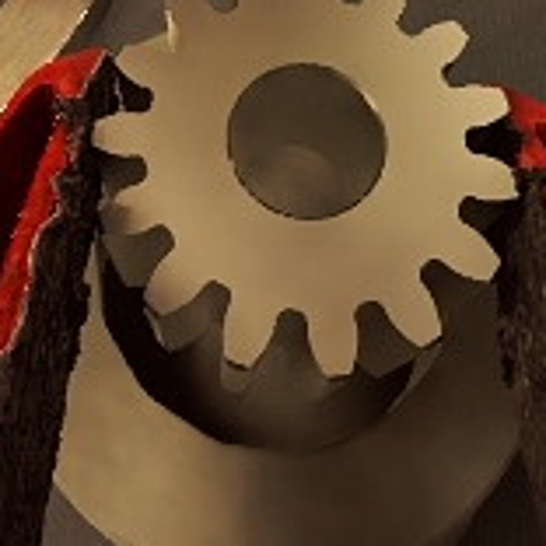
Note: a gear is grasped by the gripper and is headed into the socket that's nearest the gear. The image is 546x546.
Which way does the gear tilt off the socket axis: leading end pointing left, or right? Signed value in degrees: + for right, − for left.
0
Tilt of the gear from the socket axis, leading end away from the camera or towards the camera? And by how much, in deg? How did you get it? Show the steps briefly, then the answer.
If it were straight, the gear would be seen about 22° from end-on
It's seen about 15° from end-on
Its back end leans 22 - 15 = 7° towards the camera, so its leading end points away from the camera
Final answer: away, 7°
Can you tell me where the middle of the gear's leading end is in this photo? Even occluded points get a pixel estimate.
(287, 205)
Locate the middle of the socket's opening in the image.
(277, 243)
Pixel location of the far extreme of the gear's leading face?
(334, 56)
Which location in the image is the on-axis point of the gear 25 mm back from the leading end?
(306, 138)
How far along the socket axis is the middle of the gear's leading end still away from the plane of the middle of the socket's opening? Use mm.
11.9 mm
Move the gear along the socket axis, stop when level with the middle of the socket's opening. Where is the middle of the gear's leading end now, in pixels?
(277, 238)
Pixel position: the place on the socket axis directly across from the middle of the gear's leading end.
(287, 211)
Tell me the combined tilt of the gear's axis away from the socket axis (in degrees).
6°
